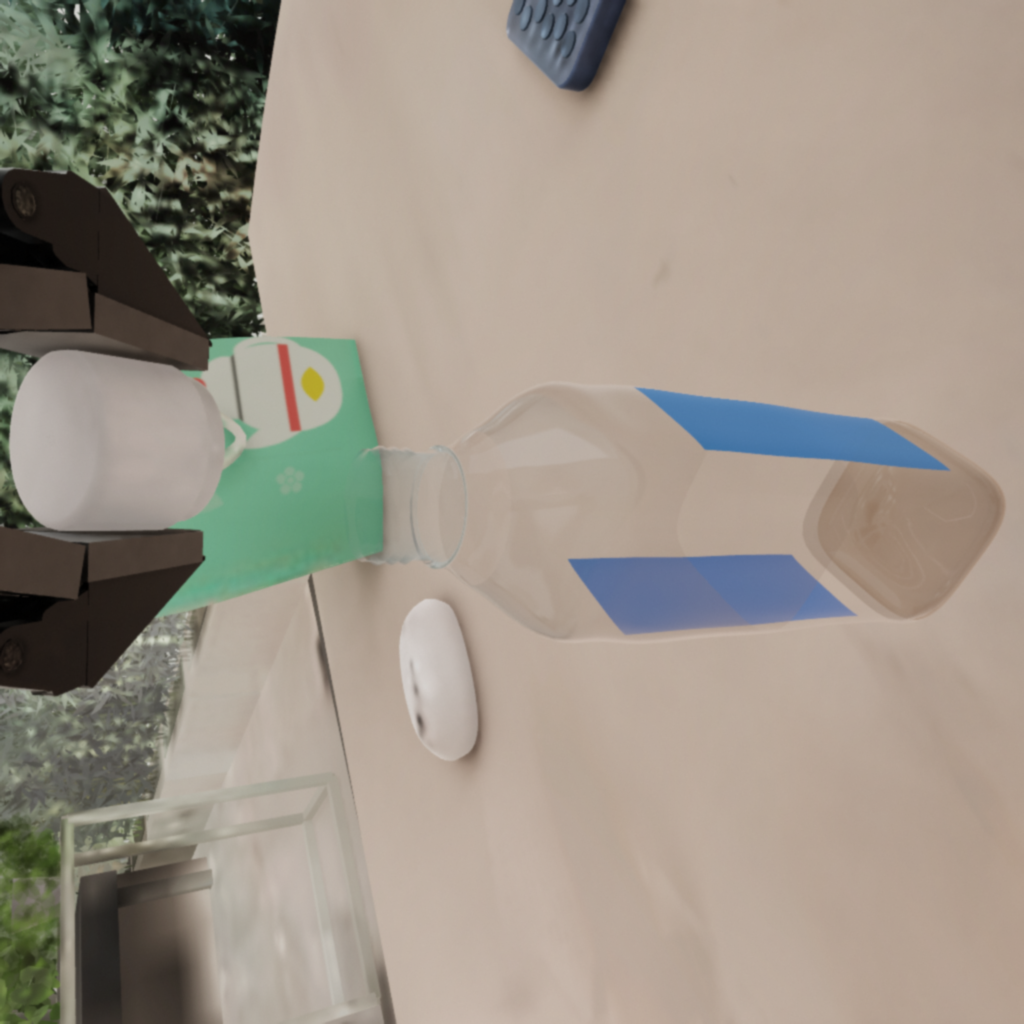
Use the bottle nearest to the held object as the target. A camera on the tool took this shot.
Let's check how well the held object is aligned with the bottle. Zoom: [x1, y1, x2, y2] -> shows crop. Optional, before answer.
[0, 200, 540, 740]
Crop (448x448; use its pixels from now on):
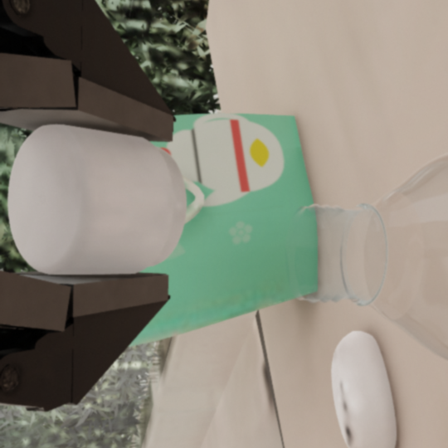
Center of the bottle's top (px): (308, 253)
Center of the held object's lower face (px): (148, 206)
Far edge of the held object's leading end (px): (112, 205)
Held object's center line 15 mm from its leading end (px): (87, 201)
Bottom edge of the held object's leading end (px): (146, 267)
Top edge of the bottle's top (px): (310, 203)
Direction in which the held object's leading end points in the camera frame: [0.54, 0.00, 0.84]
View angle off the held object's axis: 56°

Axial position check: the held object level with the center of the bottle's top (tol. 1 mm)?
No
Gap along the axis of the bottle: 40.3 mm
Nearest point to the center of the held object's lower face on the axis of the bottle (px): (147, 249)
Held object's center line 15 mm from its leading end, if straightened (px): (77, 202)
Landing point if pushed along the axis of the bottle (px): (308, 215)

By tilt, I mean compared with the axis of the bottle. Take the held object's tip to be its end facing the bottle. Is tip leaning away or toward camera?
away

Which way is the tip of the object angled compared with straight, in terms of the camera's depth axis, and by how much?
Away from the camera, 27°

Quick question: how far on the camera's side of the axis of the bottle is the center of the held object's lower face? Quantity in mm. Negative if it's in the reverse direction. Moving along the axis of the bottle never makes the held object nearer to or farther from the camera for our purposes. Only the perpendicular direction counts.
-1.2

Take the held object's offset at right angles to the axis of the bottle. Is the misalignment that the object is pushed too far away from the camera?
Yes

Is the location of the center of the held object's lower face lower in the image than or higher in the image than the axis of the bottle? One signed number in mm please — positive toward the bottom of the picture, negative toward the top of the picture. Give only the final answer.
-10.2

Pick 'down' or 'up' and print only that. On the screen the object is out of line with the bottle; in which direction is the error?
up
